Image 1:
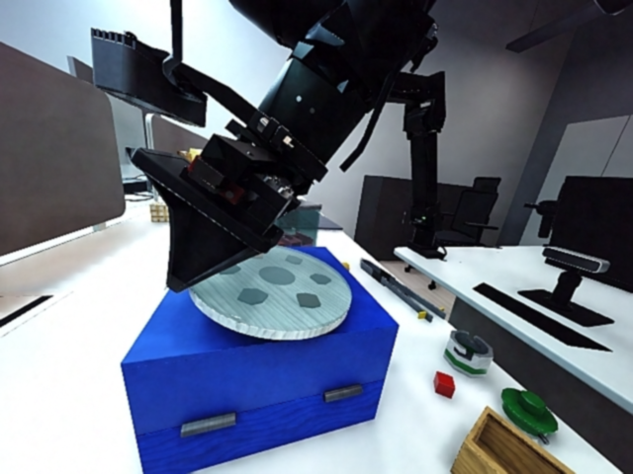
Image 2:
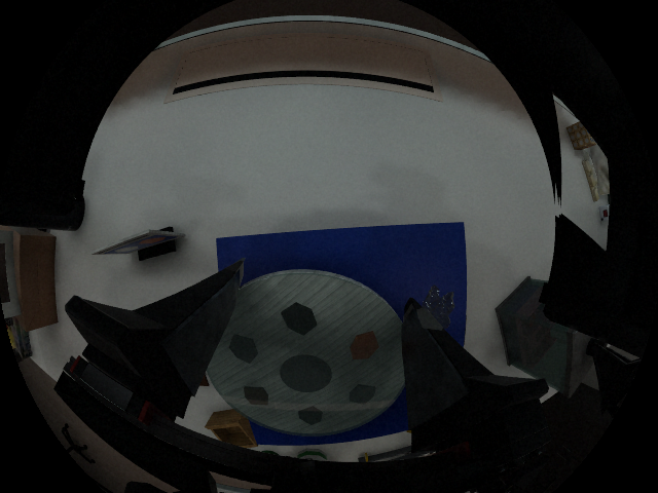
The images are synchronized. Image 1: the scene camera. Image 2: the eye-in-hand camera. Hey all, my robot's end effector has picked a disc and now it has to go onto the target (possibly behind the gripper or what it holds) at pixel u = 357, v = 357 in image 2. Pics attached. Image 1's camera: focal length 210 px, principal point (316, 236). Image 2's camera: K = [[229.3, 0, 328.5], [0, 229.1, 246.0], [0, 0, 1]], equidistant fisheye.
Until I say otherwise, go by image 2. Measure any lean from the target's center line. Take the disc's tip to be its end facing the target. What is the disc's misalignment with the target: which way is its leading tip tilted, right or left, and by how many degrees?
Right, 3 degrees
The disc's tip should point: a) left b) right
a
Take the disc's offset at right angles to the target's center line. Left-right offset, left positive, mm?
33 mm
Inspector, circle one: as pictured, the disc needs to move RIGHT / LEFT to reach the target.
Right
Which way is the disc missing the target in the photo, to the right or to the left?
It's missing it to the left.
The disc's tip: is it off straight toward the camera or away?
Toward, by 9°.
